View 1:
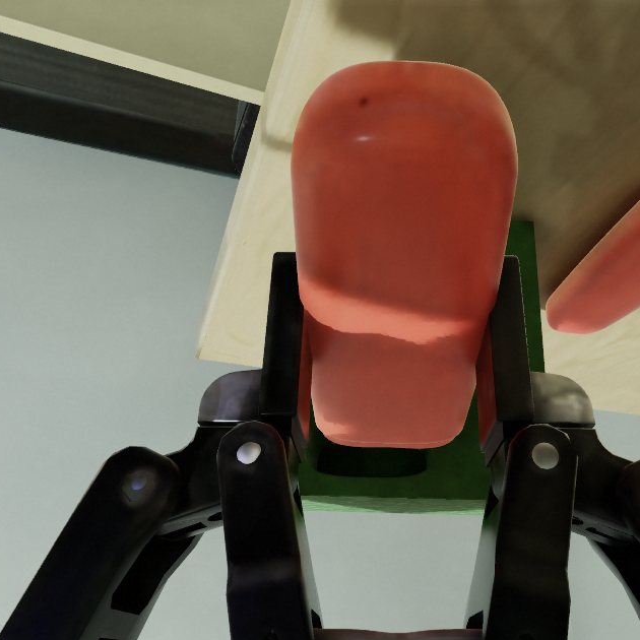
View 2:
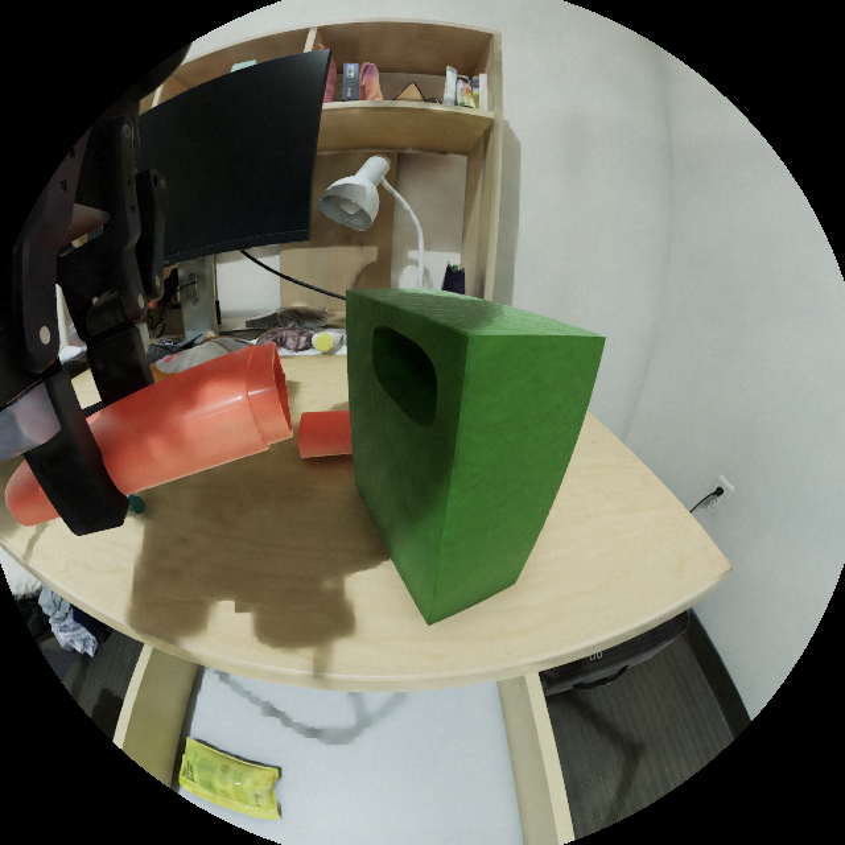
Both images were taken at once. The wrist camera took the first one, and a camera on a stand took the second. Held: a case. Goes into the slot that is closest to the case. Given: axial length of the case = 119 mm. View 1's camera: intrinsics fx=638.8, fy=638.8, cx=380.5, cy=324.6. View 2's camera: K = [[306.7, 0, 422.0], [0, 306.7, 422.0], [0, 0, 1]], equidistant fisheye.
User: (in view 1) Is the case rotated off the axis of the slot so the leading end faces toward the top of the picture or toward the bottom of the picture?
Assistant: down

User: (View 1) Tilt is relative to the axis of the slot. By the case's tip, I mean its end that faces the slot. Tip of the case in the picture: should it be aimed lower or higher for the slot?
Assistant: higher

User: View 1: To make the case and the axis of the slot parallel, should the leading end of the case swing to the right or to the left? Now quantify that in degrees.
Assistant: 1° right

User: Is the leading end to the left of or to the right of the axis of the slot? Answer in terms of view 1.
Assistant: right

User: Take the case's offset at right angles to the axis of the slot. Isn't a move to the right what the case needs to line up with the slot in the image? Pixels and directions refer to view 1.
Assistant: No

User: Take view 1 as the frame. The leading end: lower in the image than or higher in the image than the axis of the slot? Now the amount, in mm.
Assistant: 1.5 mm higher

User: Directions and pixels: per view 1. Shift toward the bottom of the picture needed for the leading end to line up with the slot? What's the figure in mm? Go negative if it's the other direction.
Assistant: +1.5
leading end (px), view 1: [389, 419]
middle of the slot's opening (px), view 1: [368, 446]
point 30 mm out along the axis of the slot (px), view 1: [365, 425]
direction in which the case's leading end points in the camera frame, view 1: [-0.01, 0.53, 0.85]
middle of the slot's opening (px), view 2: [397, 369]
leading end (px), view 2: [281, 382]
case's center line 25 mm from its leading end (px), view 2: [198, 410]
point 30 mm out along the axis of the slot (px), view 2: [283, 385]
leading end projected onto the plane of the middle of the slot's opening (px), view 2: [388, 367]
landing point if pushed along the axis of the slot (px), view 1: [389, 442]

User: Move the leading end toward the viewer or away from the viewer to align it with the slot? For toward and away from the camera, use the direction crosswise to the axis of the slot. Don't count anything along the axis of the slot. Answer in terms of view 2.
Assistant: toward
